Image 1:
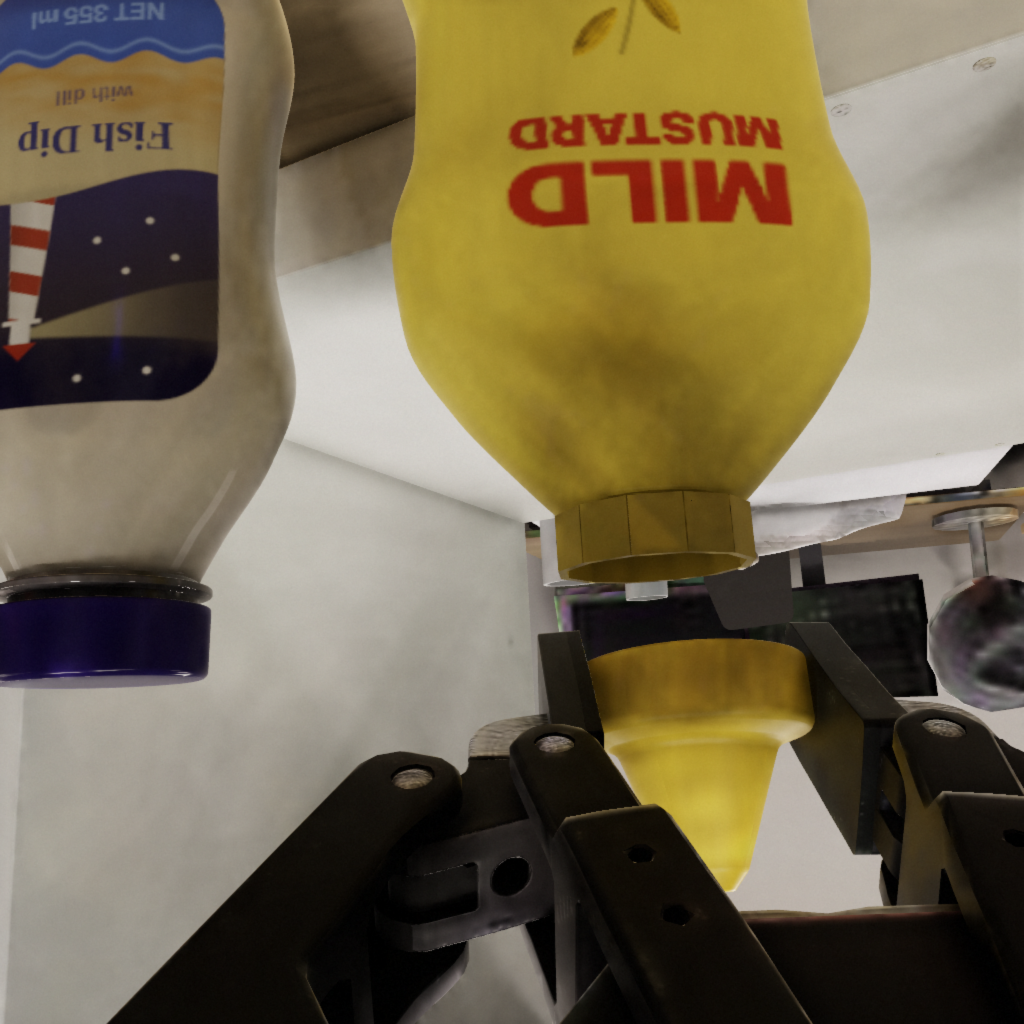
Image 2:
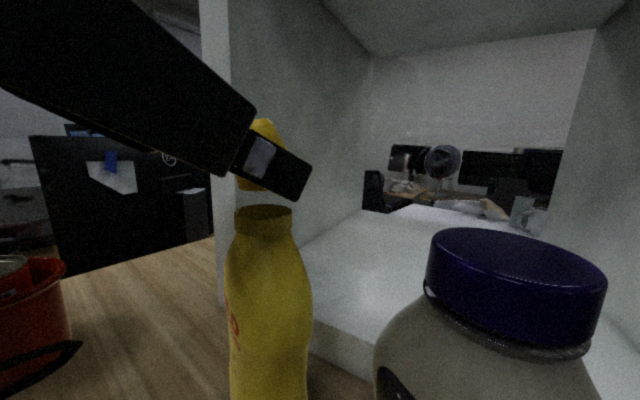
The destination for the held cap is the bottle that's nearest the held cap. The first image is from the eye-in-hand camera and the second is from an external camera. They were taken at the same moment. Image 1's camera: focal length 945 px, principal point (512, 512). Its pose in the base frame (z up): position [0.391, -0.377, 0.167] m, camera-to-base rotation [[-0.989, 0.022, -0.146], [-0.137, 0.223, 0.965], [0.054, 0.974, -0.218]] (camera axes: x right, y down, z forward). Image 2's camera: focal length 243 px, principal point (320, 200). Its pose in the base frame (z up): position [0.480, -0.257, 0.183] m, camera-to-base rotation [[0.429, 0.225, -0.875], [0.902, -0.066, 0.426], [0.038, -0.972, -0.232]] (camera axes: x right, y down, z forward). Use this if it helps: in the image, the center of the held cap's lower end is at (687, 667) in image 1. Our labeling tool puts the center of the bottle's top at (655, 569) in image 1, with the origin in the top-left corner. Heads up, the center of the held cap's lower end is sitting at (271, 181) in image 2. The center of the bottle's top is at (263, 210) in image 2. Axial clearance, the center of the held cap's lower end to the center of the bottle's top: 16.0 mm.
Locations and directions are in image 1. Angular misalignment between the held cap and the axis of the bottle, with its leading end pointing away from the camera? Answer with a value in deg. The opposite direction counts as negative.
10.2

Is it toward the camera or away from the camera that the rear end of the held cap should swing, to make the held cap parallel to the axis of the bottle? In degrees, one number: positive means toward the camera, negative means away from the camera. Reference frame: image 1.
-10.2

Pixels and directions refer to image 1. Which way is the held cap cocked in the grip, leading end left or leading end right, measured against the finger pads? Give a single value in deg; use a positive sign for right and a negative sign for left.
0.3

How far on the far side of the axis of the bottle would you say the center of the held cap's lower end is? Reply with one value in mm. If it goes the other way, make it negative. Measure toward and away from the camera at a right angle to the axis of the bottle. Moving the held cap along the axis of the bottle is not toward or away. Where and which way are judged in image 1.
7.8

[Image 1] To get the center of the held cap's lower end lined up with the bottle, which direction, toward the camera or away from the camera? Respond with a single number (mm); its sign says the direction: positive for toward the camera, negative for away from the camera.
7.8
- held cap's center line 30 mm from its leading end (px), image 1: (708, 856)
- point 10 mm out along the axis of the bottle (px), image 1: (660, 629)
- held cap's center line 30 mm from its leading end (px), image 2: (262, 128)
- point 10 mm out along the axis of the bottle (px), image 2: (263, 193)
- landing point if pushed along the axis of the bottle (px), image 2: (272, 207)
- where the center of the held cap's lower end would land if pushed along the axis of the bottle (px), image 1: (679, 574)

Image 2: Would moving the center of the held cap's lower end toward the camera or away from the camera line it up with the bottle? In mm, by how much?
toward, 7.4 mm

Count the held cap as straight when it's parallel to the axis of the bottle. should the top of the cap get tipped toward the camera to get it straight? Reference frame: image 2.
no

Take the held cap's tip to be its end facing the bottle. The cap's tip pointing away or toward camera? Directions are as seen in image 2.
away
